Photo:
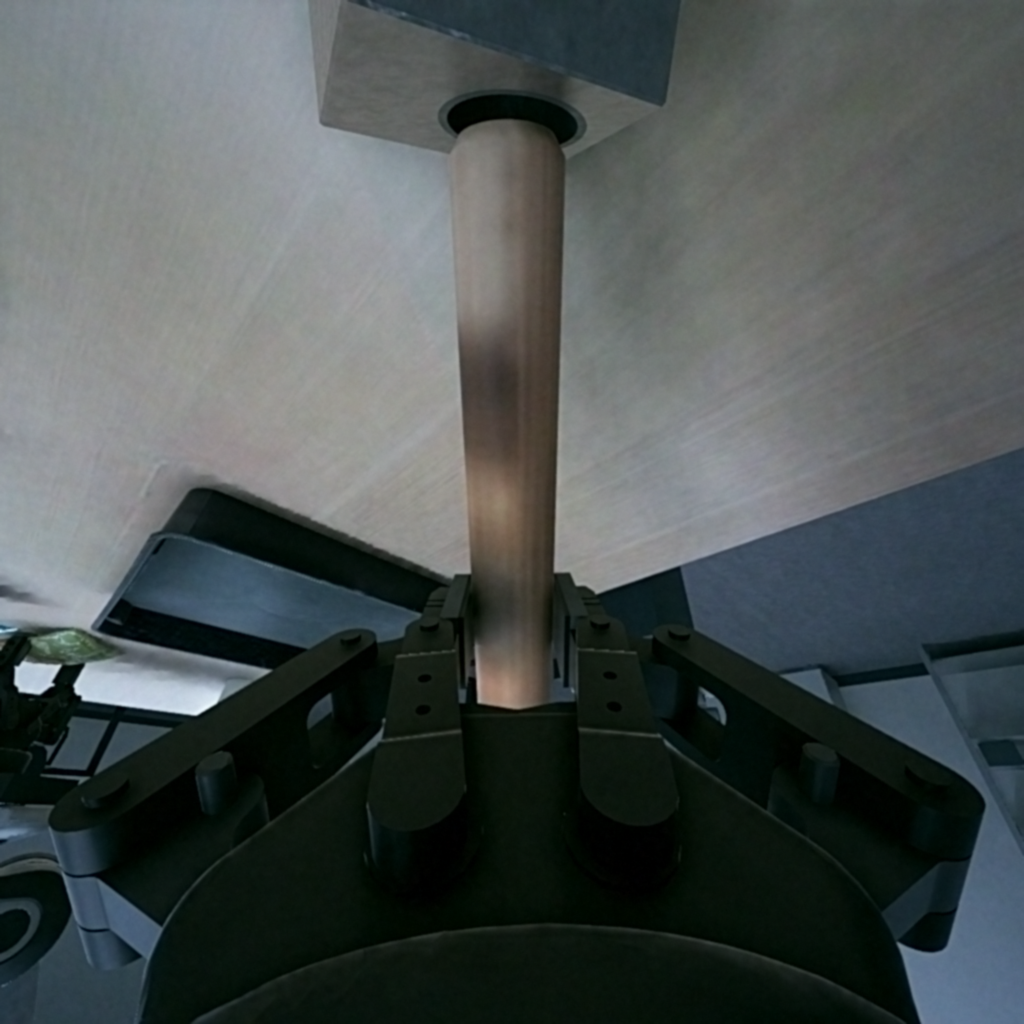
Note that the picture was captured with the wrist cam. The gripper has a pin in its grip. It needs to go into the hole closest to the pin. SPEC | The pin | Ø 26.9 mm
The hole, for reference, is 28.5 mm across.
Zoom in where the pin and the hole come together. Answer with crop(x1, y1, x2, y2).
crop(260, 0, 810, 550)
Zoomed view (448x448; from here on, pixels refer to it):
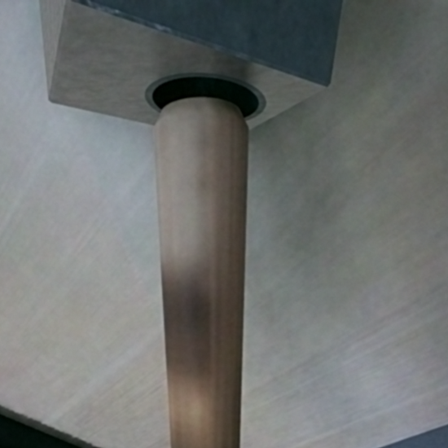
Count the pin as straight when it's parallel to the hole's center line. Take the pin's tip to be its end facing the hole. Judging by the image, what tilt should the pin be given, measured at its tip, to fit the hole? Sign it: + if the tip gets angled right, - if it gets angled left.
3.7°
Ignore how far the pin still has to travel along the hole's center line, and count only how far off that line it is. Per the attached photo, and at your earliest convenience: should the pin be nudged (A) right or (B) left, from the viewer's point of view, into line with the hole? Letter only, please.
A
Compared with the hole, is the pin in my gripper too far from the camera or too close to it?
It's too far from the camera.
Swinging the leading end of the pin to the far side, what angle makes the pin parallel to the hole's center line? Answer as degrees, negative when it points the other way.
-0.3
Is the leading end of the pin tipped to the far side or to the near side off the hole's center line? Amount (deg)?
0.3° to the far side
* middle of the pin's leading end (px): (200,114)
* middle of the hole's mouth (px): (205,102)
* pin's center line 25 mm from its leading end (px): (202,216)
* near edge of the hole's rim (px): (207,77)
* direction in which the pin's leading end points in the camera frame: [-0.01, -0.92, -0.39]
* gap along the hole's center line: 1.7 mm
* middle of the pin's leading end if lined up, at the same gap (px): (205,110)
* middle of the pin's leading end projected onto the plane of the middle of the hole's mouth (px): (201,106)
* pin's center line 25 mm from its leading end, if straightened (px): (196,216)
